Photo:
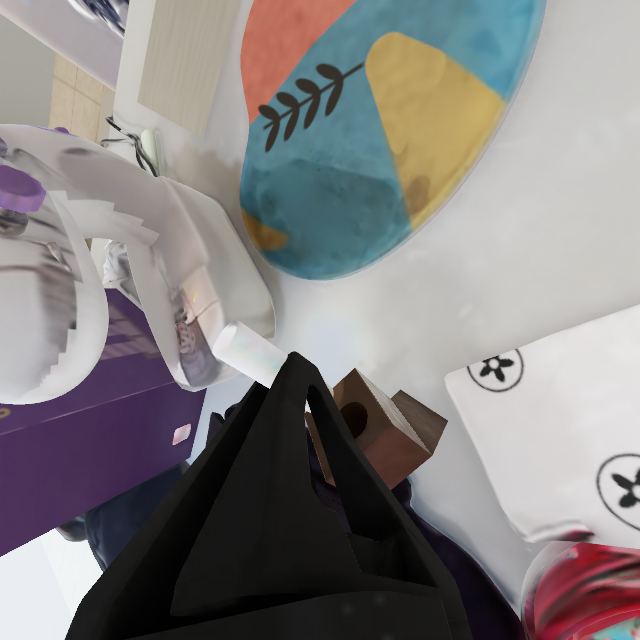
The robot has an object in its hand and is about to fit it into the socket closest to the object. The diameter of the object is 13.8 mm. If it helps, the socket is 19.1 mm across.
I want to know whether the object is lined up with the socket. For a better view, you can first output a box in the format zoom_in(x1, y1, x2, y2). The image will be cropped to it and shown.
zoom_in(190, 300, 390, 500)
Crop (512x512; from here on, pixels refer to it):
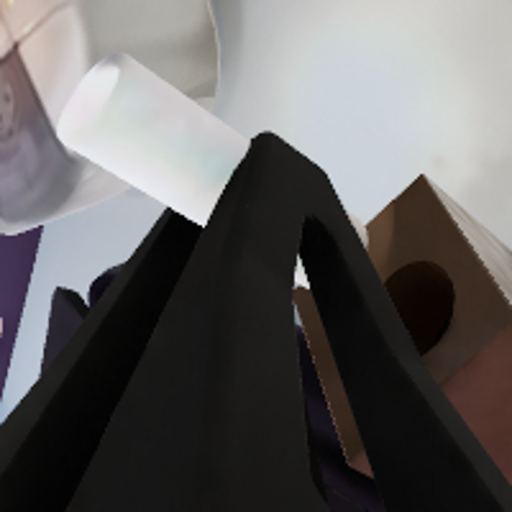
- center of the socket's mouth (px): (410, 309)
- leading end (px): (335, 253)
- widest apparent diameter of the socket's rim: 106 px
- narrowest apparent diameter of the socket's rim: 77 px
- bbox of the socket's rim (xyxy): [369, 261, 454, 361]
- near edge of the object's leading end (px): (360, 271)
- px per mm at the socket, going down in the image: 5.5
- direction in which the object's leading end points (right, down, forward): [0.64, 0.56, 0.53]
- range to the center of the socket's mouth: 15.0 cm
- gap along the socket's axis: 25.3 mm
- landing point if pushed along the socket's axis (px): (423, 315)
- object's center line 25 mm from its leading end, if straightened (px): (229, 178)
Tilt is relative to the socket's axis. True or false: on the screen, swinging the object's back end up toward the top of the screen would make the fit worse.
False
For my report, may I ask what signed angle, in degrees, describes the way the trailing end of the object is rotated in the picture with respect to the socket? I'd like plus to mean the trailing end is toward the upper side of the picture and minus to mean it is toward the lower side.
-2°
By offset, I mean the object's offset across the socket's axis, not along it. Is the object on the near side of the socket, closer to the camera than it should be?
Yes
